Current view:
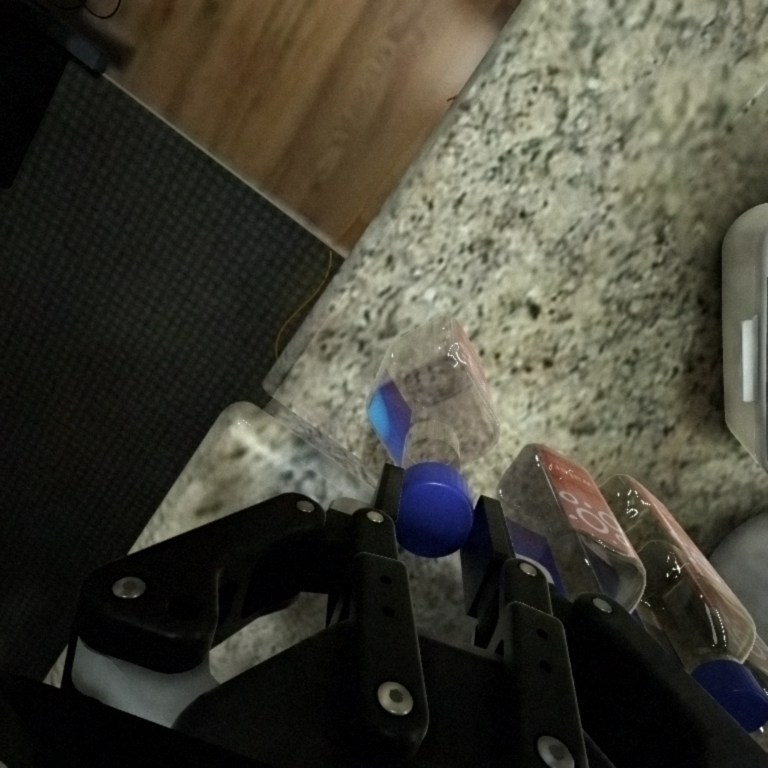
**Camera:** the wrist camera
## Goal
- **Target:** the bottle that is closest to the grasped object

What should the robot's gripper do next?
Tilt the grasped object's back end 7° farther from the camera, pivoting on its leading end. Move the grasped object 0.6 mm left. Then push it straight on.
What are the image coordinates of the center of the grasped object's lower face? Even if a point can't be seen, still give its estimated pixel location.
[430, 500]
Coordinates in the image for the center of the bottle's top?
[430, 465]
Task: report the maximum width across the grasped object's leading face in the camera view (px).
82
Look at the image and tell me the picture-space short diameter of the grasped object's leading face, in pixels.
75
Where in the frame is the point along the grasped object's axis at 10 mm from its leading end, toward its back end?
[430, 512]
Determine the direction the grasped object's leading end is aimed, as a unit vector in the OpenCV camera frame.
[0.09, -0.20, 0.98]
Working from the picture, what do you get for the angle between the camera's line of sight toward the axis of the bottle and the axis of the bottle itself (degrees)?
27
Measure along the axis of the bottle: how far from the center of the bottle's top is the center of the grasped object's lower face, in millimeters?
29.1 mm
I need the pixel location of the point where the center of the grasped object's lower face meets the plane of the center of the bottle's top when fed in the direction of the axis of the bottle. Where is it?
[432, 464]
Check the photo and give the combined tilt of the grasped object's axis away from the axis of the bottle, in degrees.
7
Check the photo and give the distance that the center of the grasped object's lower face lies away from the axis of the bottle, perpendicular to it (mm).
0.7
